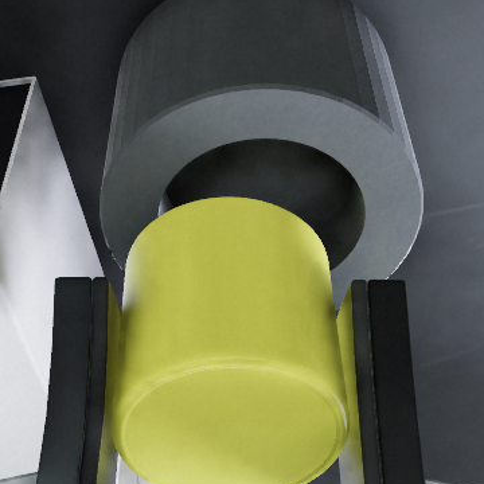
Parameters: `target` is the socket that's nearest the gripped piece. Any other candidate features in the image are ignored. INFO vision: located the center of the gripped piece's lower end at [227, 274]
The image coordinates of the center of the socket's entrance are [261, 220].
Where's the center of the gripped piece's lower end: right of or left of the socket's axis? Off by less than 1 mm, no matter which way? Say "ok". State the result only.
left
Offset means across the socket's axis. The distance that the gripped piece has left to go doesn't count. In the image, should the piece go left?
No
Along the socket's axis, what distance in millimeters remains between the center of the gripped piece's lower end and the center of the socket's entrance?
7 mm
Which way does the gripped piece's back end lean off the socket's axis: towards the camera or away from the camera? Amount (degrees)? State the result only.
1° towards
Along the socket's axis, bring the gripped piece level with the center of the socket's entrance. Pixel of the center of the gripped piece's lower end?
[227, 242]
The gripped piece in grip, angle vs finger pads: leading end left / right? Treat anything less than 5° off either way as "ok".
ok
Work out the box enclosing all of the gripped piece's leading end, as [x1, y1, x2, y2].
[126, 196, 328, 342]
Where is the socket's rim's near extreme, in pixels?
[260, 138]
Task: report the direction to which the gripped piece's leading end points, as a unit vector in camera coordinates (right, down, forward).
[-0.02, -0.61, 0.79]
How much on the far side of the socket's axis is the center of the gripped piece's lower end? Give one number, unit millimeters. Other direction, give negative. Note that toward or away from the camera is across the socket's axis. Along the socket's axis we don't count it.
4
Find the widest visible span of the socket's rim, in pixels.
207
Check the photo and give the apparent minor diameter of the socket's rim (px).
153
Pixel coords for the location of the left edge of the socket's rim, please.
[158, 224]
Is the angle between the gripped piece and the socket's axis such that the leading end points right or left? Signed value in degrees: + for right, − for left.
0
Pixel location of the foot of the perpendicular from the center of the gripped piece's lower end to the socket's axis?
[263, 252]
